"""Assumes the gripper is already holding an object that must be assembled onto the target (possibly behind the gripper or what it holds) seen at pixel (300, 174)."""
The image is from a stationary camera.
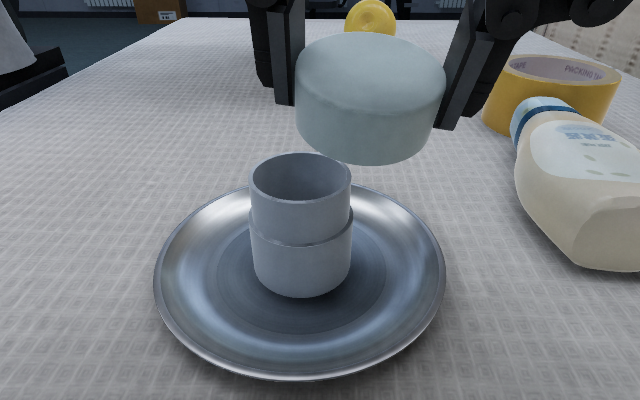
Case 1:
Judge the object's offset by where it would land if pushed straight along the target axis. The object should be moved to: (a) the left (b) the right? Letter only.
a
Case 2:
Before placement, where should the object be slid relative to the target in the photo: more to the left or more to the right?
It should be slid more to the left.
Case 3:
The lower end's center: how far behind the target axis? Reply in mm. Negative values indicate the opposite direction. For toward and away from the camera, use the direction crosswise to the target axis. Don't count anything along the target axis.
-6
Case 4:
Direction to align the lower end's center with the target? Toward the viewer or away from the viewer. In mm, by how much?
Away, 6 mm
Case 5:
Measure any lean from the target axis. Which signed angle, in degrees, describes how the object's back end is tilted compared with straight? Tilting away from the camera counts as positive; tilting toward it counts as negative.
-15°
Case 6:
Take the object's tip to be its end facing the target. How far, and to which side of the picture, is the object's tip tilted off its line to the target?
3° to the left
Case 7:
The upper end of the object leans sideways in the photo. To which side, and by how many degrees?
Right, 3°
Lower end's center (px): [362, 119]
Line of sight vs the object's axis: 53°
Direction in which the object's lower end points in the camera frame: [-0.05, 0.65, 0.76]
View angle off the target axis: 60°
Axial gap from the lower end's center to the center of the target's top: 28 mm
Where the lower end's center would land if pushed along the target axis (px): [357, 182]
